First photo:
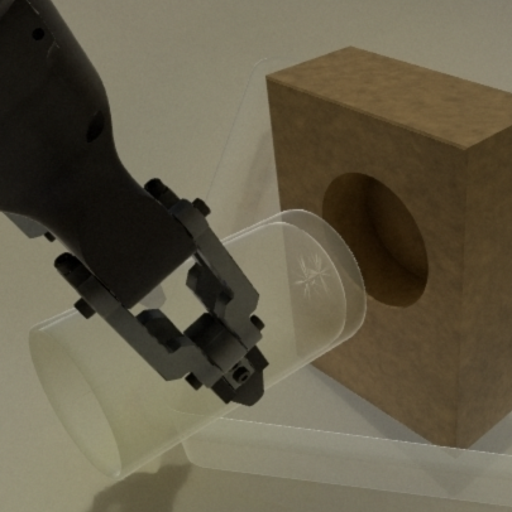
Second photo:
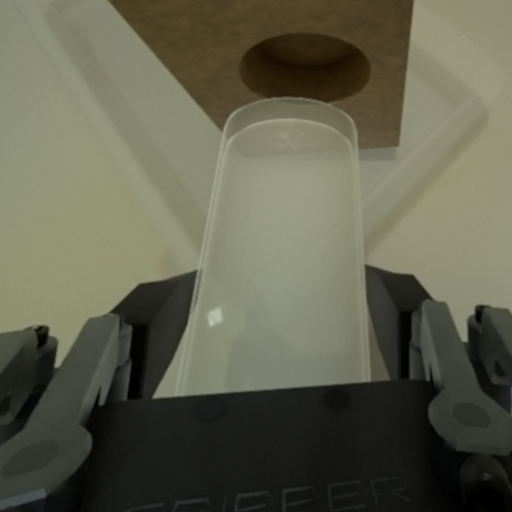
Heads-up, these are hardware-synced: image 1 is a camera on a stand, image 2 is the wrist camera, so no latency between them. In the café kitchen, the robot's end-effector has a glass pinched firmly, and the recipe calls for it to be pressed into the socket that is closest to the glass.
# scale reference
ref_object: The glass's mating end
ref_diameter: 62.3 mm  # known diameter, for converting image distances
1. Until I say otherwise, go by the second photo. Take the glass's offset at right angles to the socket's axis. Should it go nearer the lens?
Yes

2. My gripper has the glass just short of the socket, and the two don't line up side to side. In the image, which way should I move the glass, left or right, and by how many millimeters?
Right, 6.0 mm

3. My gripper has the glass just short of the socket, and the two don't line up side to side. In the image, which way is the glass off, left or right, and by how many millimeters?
Left, 6.0 mm
